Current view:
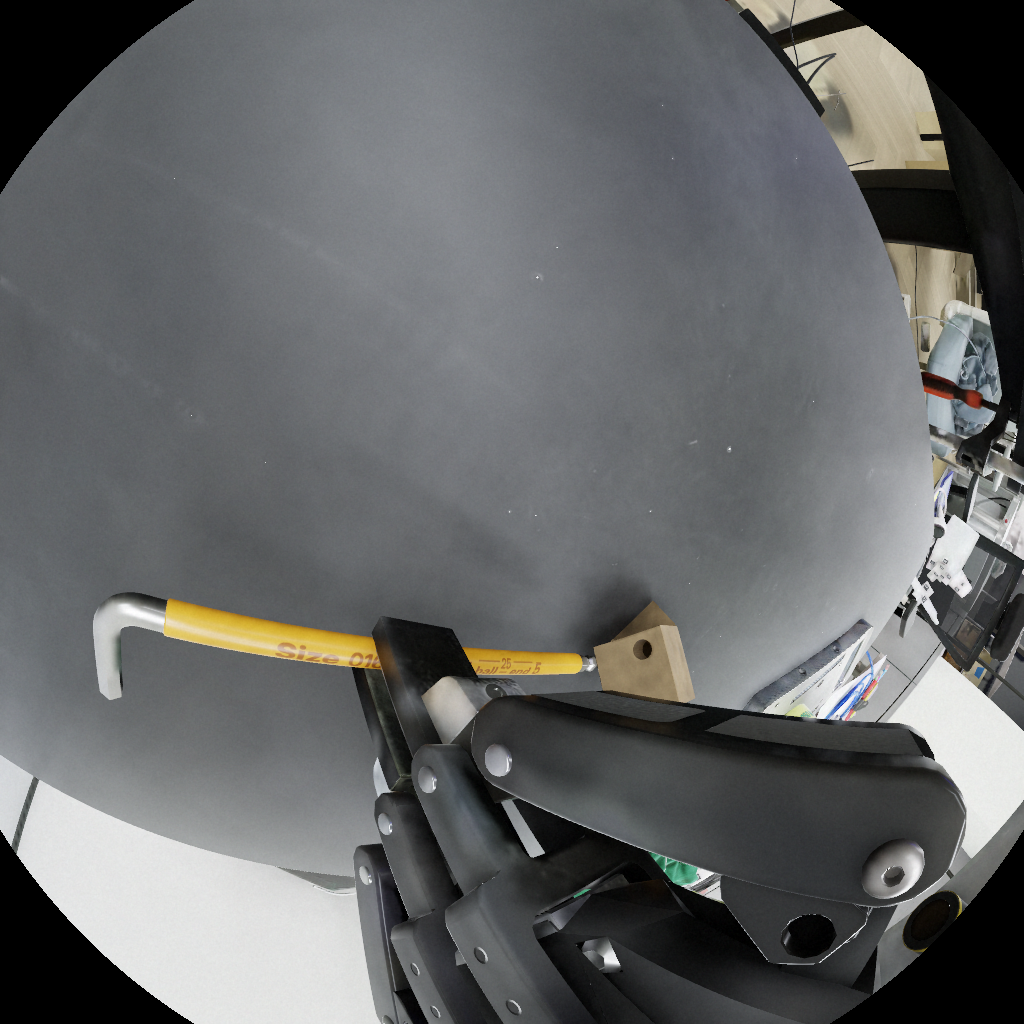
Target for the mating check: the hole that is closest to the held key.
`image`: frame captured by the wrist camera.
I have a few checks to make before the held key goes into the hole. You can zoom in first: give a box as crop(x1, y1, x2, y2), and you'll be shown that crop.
crop(540, 580, 670, 710)
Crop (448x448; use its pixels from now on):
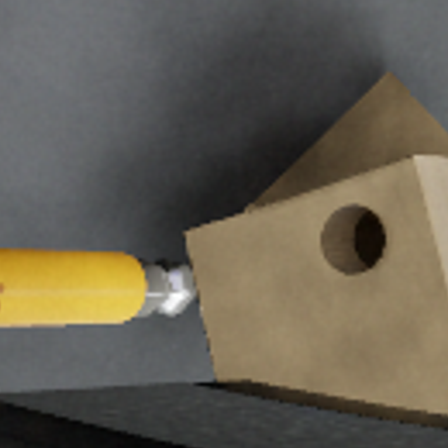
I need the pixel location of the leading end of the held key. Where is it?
[178, 286]
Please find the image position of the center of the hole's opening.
[352, 239]
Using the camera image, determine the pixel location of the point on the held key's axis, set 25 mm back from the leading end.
[38, 287]
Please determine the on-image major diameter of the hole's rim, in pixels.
71 px
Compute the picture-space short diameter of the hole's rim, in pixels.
65 px
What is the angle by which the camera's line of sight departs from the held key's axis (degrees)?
34.0°
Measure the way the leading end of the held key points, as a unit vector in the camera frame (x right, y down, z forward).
[0.70, 0.27, 0.66]
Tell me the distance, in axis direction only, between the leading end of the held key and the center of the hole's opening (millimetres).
31 mm
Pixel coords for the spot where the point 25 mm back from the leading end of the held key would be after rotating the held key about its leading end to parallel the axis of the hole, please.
[54, 294]
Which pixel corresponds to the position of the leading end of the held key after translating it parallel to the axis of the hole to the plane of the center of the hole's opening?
[293, 276]
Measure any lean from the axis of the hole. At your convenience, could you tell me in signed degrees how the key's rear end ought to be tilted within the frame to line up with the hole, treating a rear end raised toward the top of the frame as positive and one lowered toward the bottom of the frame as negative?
-1.8°
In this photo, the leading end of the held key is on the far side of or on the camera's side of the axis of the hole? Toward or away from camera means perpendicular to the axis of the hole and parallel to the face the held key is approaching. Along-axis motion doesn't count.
Far side
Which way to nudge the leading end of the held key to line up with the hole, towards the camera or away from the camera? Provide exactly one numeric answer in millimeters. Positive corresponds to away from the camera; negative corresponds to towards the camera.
-9
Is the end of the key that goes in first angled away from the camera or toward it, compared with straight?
toward
